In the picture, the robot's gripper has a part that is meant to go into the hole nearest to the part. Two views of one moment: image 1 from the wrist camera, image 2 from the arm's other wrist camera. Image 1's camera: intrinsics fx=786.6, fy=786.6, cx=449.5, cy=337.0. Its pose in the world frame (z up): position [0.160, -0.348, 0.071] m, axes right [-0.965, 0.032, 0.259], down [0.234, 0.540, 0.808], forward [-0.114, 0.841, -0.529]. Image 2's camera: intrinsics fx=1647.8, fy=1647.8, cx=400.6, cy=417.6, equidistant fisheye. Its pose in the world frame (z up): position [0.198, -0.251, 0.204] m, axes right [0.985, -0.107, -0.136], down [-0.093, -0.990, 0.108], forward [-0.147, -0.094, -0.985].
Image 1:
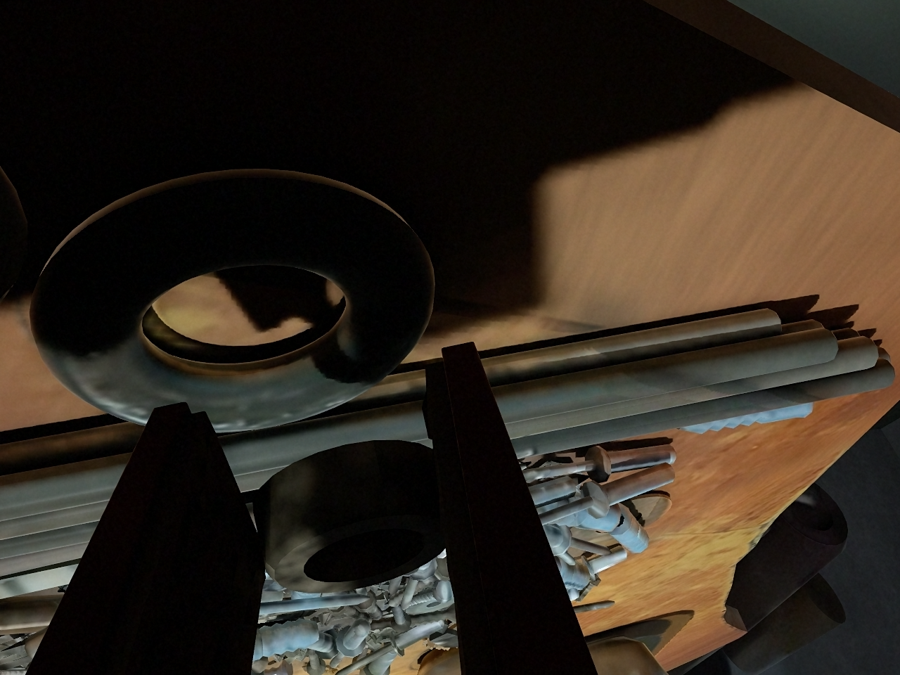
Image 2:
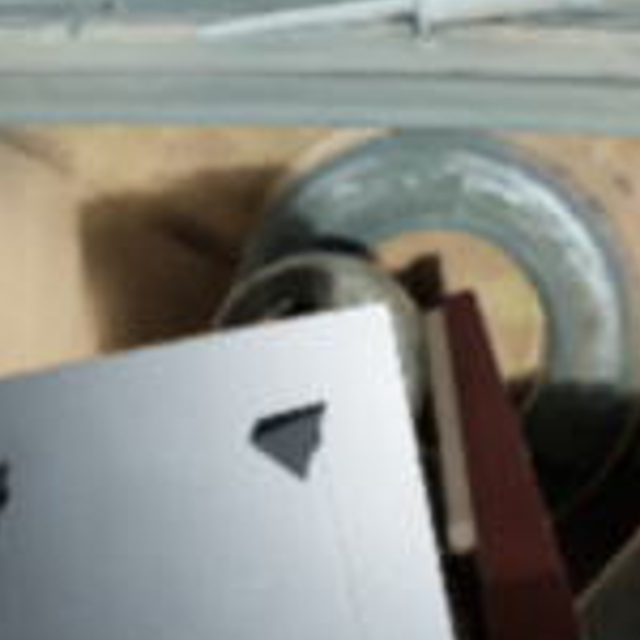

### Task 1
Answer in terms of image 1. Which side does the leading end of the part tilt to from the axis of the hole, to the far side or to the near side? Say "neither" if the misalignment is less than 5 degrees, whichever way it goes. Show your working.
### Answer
Leading end at [351, 490]
10 mm back along its center line: [368, 571]
If it were straight, that would be at [368, 572]
The difference has a component of 0.9 px to the near side
At about 2.84 px/mm, that's 0.9 / 2.84 = 0.3 mm
Its back end leans asin(0.3 / 10) = 2° that way, so its leading end points to the far side
Final answer: neither
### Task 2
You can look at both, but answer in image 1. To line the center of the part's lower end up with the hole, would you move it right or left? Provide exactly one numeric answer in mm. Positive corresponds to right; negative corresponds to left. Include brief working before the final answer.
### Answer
Leading end at [351, 490], hole at [252, 348]
Gap along the axis ≈ 22.7 mm
Pushed straight in, it lands at [318, 335]
Its miss has a component of 67.8 px right
Scale that way ≈ 7.69 px/mm
Offset = 67.8 / 7.69 = 8.8 mm
Final answer: -8.8
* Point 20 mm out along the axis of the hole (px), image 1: [273, 486]
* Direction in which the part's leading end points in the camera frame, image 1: [-0.26, -0.79, 0.55]
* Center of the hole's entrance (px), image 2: [431, 343]
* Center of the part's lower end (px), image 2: [323, 360]
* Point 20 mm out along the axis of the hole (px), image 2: [409, 355]
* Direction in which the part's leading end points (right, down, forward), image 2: [0.14, -0.14, 0.98]
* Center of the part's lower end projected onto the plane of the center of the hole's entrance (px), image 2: [358, 346]
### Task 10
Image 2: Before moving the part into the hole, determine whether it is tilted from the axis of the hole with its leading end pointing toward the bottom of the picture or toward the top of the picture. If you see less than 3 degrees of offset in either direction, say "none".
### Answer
none
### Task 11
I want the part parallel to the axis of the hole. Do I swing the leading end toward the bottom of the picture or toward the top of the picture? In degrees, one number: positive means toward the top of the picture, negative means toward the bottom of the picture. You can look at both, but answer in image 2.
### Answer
-2
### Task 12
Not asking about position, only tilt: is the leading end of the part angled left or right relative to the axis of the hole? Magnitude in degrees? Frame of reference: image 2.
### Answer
0 degrees
